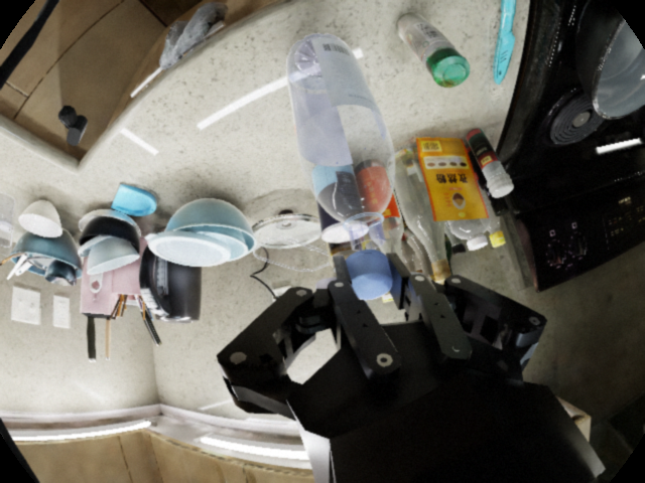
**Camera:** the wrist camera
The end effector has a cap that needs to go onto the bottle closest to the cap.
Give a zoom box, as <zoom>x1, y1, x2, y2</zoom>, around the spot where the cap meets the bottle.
<zoom>330, 200, 440, 310</zoom>
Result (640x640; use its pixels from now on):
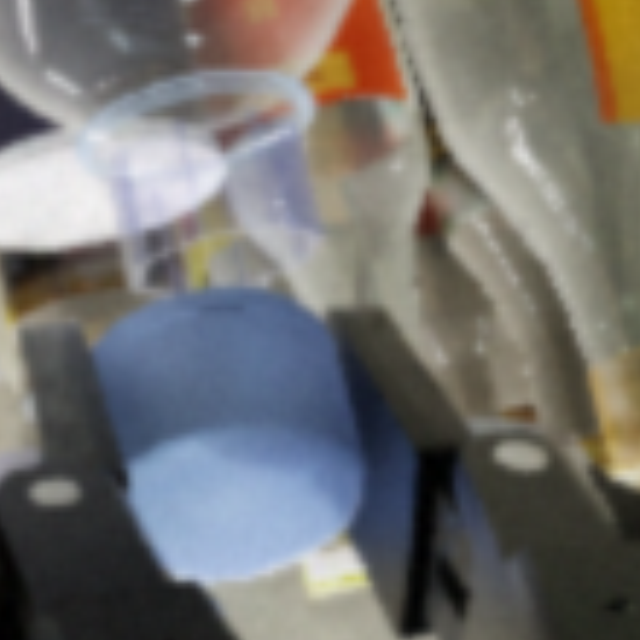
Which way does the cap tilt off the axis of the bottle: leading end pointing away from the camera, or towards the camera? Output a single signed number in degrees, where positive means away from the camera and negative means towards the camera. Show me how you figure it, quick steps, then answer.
If it were straight, the cap would be seen about 77° from end-on
It's seen about 50° from end-on
Its back end leans 77 - 50 = 27° towards the camera, so its leading end points away from the camera
Answer: 27
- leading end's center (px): (207, 378)
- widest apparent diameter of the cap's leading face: 262 px
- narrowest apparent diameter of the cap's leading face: 169 px
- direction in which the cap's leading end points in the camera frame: [-0.04, -0.69, 0.72]
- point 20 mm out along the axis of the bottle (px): (259, 423)
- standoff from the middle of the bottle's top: 14.9 mm
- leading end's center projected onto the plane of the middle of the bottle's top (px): (182, 255)
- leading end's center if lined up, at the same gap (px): (251, 381)
